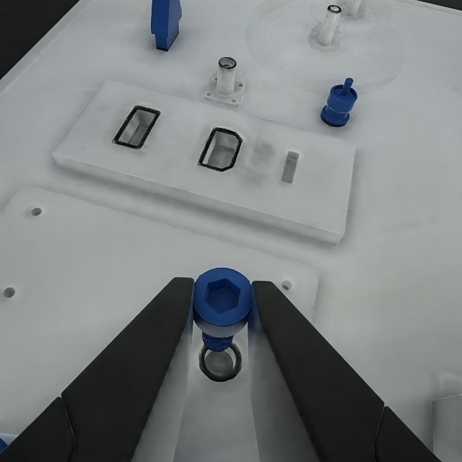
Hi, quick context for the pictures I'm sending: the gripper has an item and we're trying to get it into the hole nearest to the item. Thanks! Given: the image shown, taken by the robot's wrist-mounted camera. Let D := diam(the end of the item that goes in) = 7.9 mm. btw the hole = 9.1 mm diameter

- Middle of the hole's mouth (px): (220, 359)
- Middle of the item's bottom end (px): (217, 336)
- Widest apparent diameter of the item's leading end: 31 px
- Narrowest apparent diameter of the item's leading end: 30 px
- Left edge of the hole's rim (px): (204, 358)
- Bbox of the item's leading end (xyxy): [202, 321, 232, 352]
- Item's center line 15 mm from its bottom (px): (220, 317)
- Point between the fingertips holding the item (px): (217, 299)
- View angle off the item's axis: 16 deg
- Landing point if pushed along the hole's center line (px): (214, 351)

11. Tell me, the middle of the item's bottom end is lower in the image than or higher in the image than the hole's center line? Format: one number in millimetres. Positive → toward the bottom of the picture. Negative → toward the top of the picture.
-2.2
